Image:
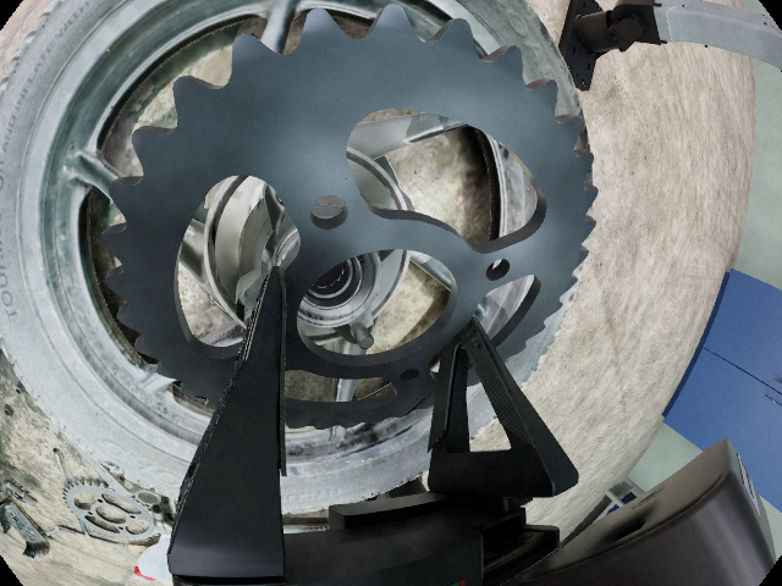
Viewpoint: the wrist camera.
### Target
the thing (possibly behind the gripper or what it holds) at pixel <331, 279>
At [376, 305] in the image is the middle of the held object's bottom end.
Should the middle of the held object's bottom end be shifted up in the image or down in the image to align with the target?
down
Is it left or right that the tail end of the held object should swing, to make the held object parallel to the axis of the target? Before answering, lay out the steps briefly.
Leading end at [376, 305]
10 mm back along its center line: [383, 325]
If it were straight, that would be at [386, 317]
The difference has a component of 2.7 px left
At about 2.74 px/mm, that's 2.7 / 2.74 = 1.0 mm
Its tail end leans asin(1.0 / 10) = 6° that way, so its leading end points right
Final answer: right
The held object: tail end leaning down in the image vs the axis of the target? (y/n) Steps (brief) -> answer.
Leading end at [376, 305]
10 mm back along its center line: [383, 325]
If it were straight, that would be at [386, 317]
The difference has a component of 9.3 px down in the image
At about 2.57 px/mm, that's 9.3 / 2.57 = 3.6 mm
Its tail end leans asin(3.6 / 10) = 21° that way, so its leading end points up in the image
Final answer: yes
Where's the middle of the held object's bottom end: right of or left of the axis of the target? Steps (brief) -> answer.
Leading end at [376, 305], target at [331, 279]
Gap along the axis ≈ 48.6 mm
Pushed straight on, it lands at [344, 268]
Its miss has a component of 14.0 px right
Scale that way ≈ 1.94 px/mm
Offset = 14.0 / 1.94 = 7.2 mm
Final answer: right
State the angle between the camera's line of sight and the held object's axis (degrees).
47
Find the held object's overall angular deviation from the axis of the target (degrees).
22
